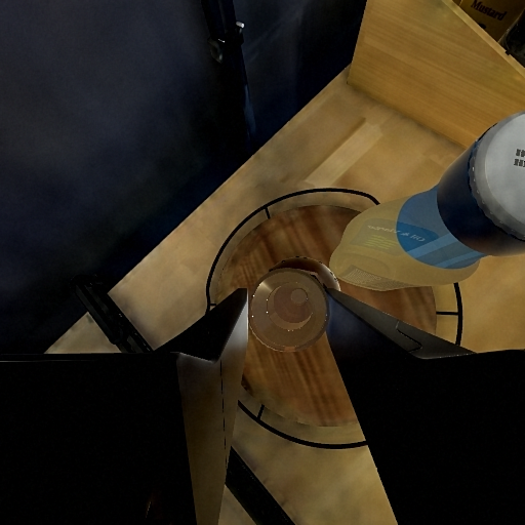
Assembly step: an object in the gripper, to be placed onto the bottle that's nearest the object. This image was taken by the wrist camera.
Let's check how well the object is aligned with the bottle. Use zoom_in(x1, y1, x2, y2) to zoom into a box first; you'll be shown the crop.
zoom_in(190, 240, 360, 410)
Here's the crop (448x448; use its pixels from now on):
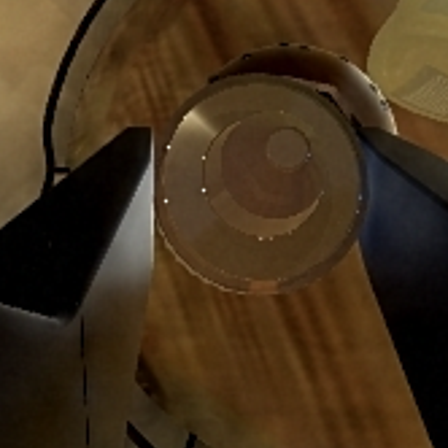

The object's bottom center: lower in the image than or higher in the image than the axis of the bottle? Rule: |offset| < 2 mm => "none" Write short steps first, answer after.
Bottom at (248, 192), bottle at (296, 142)
Gap along the axis ≈ 18.9 mm
Pushed straight on, it lands at (251, 189)
Its miss has a component of 47.5 px toward the bottom of the picture
Scale that way ≈ 5.5 px/mm
Offset = 47.5 / 5.5 = 8.6 mm
So: Lower

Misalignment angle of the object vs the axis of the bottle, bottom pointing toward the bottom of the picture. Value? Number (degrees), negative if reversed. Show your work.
Bottom at (248, 192)
30 mm back along its center line: (275, 161)
If it were straight, that would be at (241, 198)
The difference has a component of 36.6 px toward the top of the picture
At about 8.72 px/mm, that's 36.6 / 8.72 = 4.2 mm
Its rear end leans asin(4.2 / 30) = 8° that way, so its bottom points toward the bottom of the picture
So: 8

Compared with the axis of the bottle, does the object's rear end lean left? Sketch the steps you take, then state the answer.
Bottom at (248, 192)
30 mm back along its center line: (275, 161)
If it were straight, that would be at (241, 198)
The difference has a component of 34.5 px right
At about 8.63 px/mm, that's 34.5 / 8.63 = 4.0 mm
Its rear end leans asin(4.0 / 30) = 8° that way, so its bottom points left
So: No

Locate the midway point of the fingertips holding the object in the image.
(236, 160)

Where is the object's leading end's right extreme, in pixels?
(345, 194)

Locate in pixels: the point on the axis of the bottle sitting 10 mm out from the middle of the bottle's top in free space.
(298, 139)
